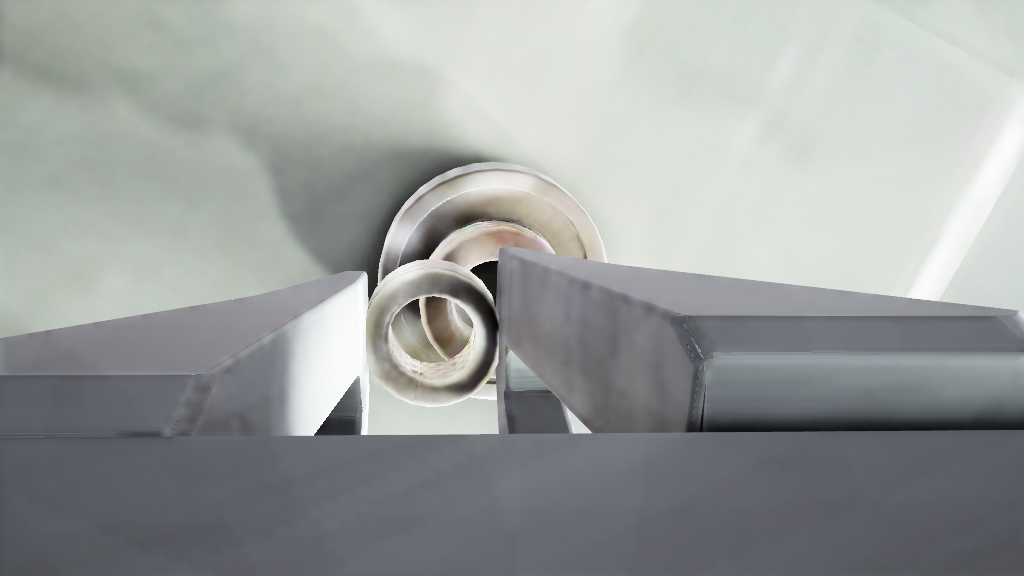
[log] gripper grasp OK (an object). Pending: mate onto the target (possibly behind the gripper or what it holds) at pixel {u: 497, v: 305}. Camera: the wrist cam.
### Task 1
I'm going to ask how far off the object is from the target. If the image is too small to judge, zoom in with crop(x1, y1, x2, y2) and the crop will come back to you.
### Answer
crop(160, 86, 650, 576)
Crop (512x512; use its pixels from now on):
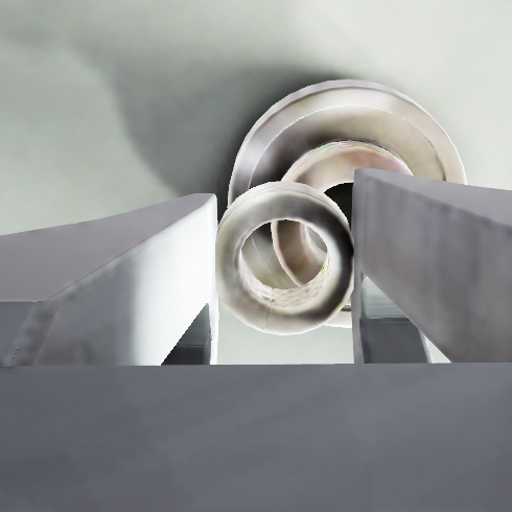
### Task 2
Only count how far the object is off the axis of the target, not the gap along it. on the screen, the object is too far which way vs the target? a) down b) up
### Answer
a
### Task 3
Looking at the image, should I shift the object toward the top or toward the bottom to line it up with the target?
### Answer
Shift it toward the top of the image.
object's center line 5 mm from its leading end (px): [284, 257]
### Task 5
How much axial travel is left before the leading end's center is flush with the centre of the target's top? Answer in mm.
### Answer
Can't tell exactly when looking along the axis: about 0 to 12 mm. A side view would help.
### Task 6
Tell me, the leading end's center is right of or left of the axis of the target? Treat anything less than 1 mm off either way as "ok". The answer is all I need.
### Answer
left
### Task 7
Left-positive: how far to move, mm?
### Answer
-8 mm
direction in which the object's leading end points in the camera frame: [-0.08, -0.19, 0.98]
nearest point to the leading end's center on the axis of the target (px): [353, 232]
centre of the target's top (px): [352, 228]
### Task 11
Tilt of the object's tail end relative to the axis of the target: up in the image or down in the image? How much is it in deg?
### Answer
0°
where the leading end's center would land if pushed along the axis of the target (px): [284, 244]
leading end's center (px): [284, 247]
